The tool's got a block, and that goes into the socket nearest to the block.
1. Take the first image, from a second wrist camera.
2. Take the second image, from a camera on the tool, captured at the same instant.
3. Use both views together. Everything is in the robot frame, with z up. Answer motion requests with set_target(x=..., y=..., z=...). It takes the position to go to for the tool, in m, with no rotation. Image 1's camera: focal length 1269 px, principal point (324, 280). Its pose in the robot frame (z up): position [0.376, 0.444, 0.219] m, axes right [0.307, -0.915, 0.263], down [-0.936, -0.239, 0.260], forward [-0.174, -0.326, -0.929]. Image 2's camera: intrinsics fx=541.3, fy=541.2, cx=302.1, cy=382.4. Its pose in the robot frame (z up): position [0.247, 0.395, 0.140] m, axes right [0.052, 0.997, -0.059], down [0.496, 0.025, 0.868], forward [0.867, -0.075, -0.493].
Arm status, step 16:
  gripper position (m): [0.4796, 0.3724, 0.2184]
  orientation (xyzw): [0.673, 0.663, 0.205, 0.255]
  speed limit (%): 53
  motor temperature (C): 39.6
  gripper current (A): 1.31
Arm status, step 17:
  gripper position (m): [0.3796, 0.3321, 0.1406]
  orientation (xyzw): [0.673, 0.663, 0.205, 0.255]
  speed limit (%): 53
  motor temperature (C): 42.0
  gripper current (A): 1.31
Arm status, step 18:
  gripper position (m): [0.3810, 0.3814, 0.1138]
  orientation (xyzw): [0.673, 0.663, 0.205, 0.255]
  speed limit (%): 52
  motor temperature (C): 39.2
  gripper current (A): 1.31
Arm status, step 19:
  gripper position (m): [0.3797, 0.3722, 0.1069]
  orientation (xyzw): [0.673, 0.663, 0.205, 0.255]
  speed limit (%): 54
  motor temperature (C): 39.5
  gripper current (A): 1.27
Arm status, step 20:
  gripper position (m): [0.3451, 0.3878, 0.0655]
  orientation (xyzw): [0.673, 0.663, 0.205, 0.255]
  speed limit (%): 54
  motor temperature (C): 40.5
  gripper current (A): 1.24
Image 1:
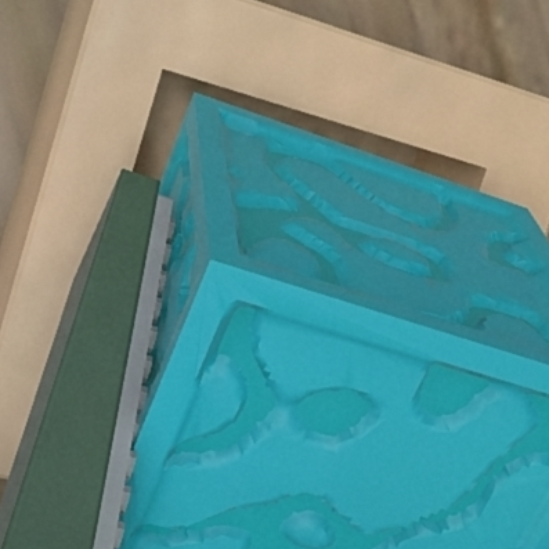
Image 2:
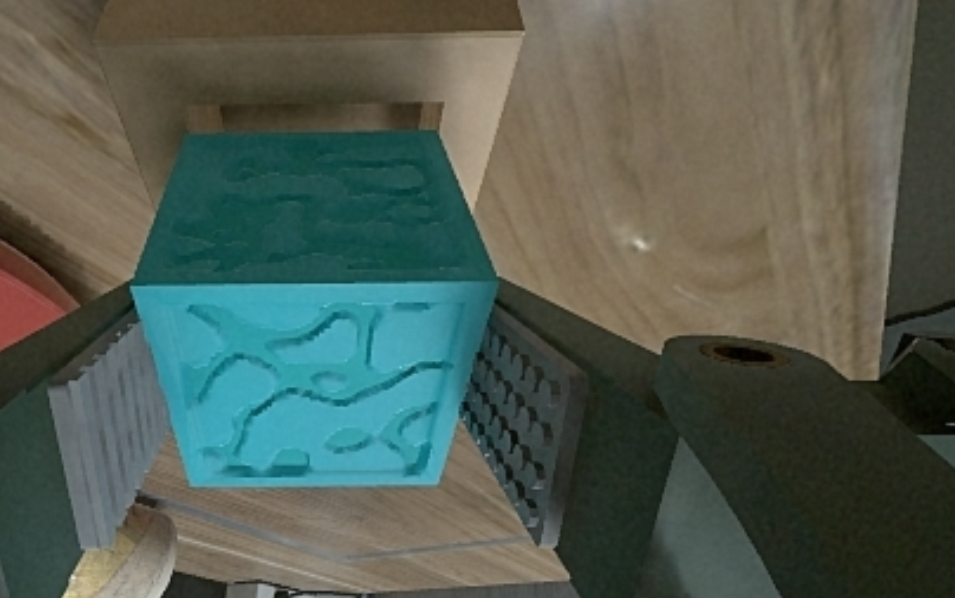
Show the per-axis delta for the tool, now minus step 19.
[-0.0346, 0.0156, -0.0414]
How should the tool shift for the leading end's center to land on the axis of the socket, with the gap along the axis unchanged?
set_target(x=0.3448, y=0.3881, z=0.0655)
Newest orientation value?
[0.673, 0.663, 0.205, 0.255]
